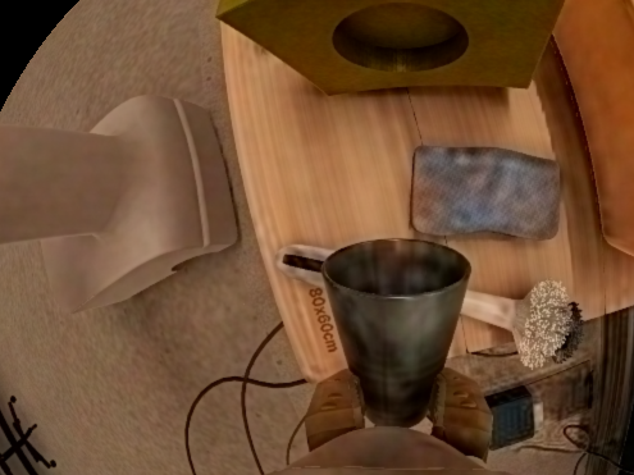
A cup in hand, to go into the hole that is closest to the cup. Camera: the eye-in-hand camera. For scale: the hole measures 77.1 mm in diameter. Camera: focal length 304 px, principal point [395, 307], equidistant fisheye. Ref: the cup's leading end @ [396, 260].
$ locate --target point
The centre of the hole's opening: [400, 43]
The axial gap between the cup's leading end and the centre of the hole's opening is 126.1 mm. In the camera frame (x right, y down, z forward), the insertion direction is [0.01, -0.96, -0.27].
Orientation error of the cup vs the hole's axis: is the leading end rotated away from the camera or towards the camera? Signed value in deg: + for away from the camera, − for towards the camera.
-14
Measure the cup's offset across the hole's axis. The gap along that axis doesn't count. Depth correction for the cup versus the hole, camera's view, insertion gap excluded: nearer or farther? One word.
farther
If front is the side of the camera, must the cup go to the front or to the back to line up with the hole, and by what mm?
To the back, 8.7 mm.
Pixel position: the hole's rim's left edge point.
[332, 45]
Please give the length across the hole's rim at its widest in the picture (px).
137
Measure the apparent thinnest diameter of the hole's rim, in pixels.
69
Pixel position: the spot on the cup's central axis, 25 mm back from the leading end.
[396, 304]
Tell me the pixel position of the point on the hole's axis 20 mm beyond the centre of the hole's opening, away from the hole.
[400, 70]
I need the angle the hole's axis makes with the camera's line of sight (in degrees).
56
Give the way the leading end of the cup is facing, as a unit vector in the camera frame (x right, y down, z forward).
[0.00, -0.86, -0.50]
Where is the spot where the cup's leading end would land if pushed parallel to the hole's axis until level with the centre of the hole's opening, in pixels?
[399, 35]
